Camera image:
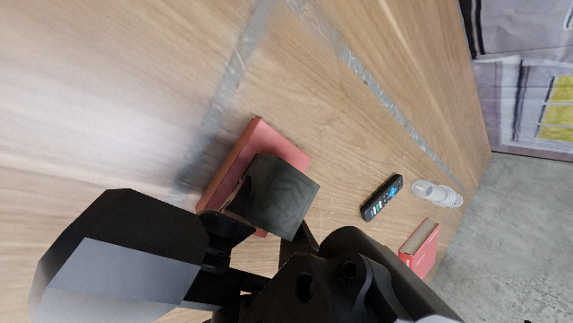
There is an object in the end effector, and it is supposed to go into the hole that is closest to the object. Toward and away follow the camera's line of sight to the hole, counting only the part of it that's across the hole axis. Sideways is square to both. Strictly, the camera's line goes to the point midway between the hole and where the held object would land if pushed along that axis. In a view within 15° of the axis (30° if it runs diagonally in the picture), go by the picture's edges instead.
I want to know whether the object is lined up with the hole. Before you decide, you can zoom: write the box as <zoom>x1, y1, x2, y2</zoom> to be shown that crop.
<zoom>170, 110, 320, 260</zoom>
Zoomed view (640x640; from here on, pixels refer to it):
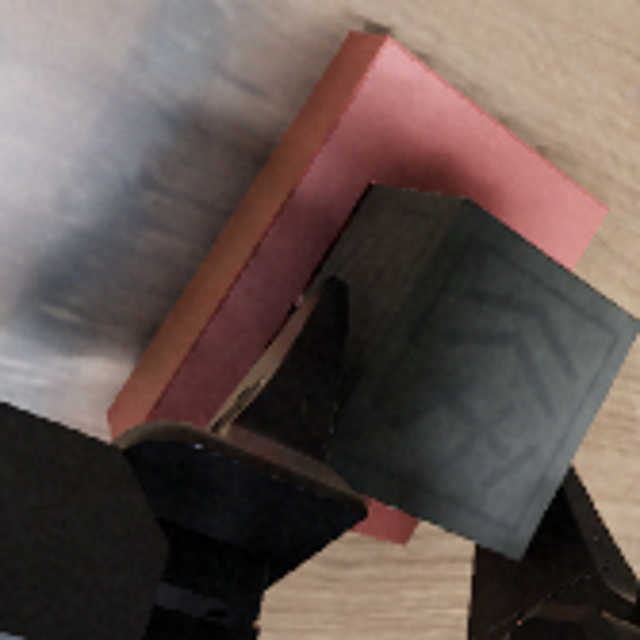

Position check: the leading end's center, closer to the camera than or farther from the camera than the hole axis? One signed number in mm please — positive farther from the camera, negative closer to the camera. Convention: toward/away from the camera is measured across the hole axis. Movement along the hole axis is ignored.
-3.9

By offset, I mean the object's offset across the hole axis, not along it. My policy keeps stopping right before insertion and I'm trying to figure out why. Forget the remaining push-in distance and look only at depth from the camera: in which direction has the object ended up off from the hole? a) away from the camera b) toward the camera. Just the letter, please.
b

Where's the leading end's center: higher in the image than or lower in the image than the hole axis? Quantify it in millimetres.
higher, 0.8 mm

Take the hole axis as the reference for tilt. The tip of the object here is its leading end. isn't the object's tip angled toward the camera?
no

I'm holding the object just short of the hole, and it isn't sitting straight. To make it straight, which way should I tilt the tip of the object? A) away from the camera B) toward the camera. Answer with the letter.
B

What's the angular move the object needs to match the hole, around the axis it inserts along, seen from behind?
2.5 degrees counterclockwise

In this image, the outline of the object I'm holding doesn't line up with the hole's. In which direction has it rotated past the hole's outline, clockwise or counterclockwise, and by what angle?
Clockwise, 2.5°.

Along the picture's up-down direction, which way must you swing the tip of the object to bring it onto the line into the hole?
Upward

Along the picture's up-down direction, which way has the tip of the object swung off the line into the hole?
Downward
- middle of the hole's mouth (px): (393, 328)
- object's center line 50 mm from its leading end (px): (490, 385)
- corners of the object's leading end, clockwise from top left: (374, 182), (523, 283), (420, 465), (248, 383)
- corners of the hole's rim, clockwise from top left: (370, 180), (523, 276), (413, 457), (237, 392)
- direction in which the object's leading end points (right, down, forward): [-0.48, -0.09, 0.87]
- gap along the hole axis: 7.7 mm
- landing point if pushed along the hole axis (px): (386, 318)
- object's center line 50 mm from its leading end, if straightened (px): (497, 423)
